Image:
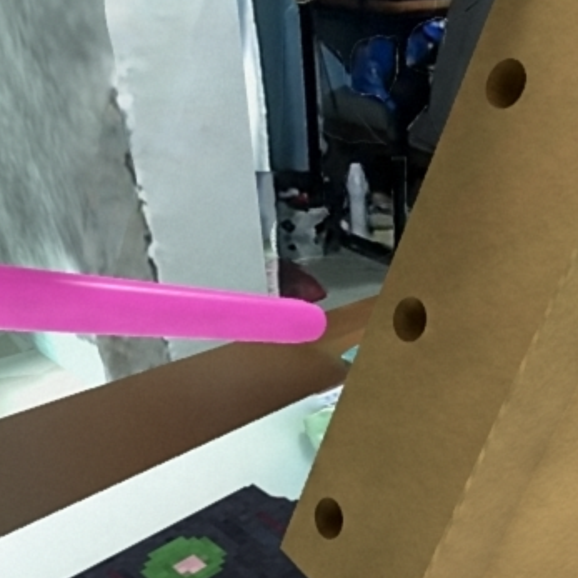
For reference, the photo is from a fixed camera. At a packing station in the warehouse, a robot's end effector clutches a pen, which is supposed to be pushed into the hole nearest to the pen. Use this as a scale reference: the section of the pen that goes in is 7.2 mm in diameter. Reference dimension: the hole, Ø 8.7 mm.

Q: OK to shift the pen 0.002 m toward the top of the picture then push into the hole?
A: No. Swing the pen's back end 10° to the far side, pivoting on its leading end. Then make that move, and push it straight in.
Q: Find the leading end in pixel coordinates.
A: (312, 322)
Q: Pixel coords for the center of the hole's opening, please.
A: (409, 319)
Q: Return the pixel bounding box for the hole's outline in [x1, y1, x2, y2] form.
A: [392, 296, 426, 342]
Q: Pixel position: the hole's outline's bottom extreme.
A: (407, 342)
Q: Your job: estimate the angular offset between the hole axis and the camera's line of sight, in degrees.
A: 42°
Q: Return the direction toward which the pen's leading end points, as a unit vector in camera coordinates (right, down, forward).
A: [0.49, -0.01, 0.87]
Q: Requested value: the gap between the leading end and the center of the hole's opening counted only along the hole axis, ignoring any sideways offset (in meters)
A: 0.024 m
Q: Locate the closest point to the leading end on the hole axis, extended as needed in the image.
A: (314, 308)
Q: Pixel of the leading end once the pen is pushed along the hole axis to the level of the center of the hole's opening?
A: (407, 331)
